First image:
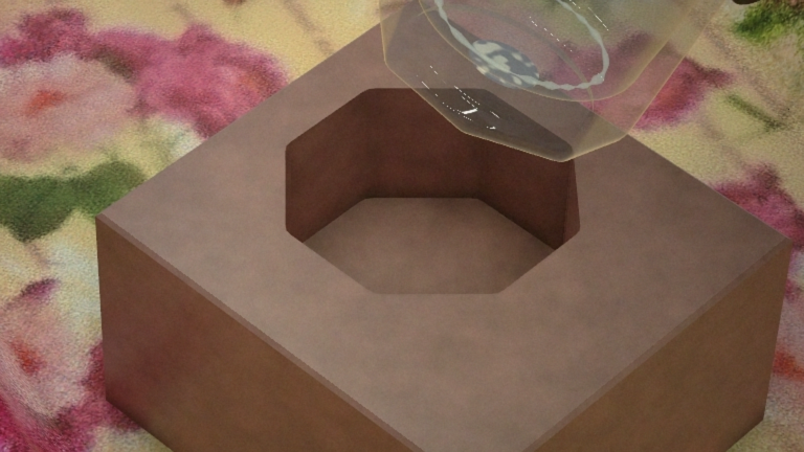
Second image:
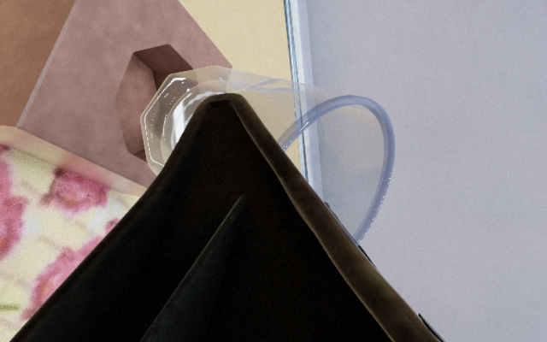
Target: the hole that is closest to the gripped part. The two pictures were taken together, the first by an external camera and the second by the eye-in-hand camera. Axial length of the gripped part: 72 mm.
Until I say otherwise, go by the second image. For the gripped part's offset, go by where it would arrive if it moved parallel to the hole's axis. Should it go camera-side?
No.
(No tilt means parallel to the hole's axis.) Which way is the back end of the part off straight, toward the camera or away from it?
Toward the camera, by 18°.
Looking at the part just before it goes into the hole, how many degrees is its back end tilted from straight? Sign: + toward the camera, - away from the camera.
+18°
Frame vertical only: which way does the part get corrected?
Toward the top
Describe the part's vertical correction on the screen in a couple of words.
Move it up
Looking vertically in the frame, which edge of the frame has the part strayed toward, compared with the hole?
The bottom edge
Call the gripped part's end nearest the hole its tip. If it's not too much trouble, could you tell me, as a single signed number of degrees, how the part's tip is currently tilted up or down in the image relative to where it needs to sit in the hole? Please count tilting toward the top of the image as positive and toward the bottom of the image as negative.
+15°
